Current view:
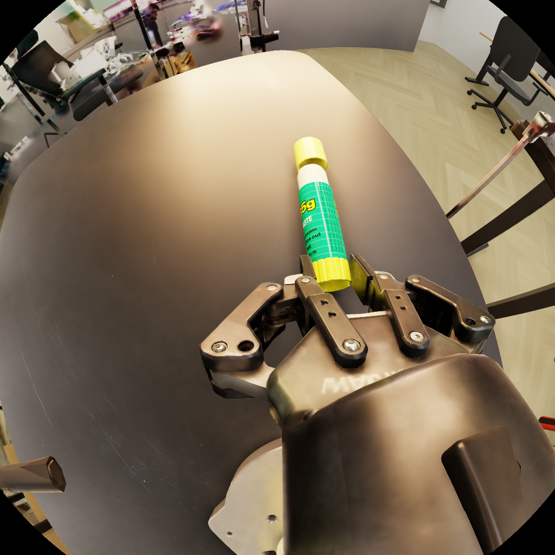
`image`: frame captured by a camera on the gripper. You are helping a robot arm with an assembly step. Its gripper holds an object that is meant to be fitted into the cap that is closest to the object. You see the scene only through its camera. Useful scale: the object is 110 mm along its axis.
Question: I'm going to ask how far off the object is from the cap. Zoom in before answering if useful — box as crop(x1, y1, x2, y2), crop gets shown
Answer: crop(230, 160, 360, 290)
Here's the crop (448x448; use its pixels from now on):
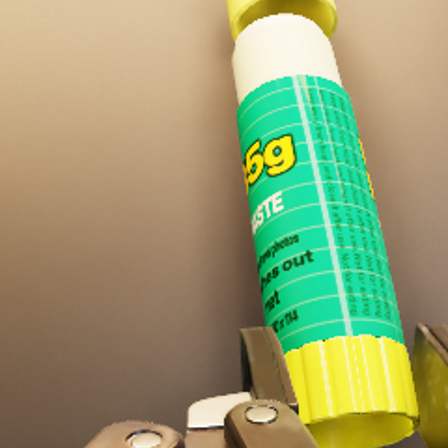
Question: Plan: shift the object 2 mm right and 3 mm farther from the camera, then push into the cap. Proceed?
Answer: Not yet. Swing the object's back end 4° farther from the camera, pivoting on its leading end. Then make that move, and guide it straight in.
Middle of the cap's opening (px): (285, 26)
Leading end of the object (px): (279, 45)
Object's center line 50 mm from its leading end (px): (309, 194)
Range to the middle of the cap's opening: 23.8 cm
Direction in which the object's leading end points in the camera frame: [-0.07, -0.94, 0.34]
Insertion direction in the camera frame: [-0.08, -0.96, 0.26]
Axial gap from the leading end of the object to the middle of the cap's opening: 9 mm
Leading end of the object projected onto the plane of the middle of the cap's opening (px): (274, 21)
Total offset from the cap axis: 4 mm
